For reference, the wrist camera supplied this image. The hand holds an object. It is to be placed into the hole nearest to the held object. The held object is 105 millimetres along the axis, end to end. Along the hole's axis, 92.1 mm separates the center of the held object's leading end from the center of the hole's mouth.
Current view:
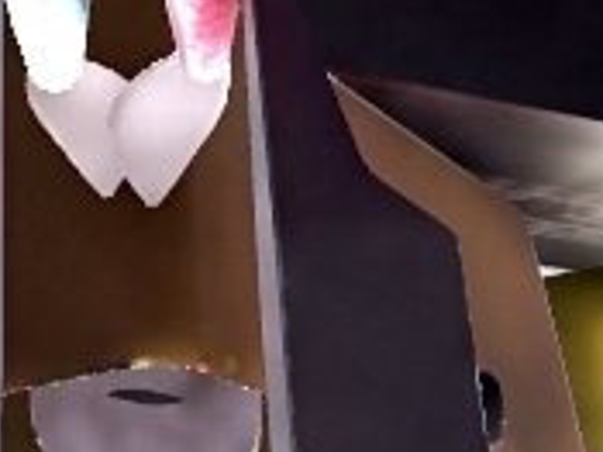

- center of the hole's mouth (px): (144, 396)
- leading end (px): (129, 201)
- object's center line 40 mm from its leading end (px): (117, 39)
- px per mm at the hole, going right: 5.7
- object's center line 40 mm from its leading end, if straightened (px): (107, 46)
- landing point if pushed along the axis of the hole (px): (158, 398)
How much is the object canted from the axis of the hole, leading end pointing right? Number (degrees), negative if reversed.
-1
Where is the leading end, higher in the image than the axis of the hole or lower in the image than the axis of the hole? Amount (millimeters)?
lower, 0.3 mm
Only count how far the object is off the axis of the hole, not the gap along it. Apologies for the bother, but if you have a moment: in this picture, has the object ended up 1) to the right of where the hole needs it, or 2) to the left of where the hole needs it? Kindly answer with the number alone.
1
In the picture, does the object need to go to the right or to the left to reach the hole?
It needs to go to the left.
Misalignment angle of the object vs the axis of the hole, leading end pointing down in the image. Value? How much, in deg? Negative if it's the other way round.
1
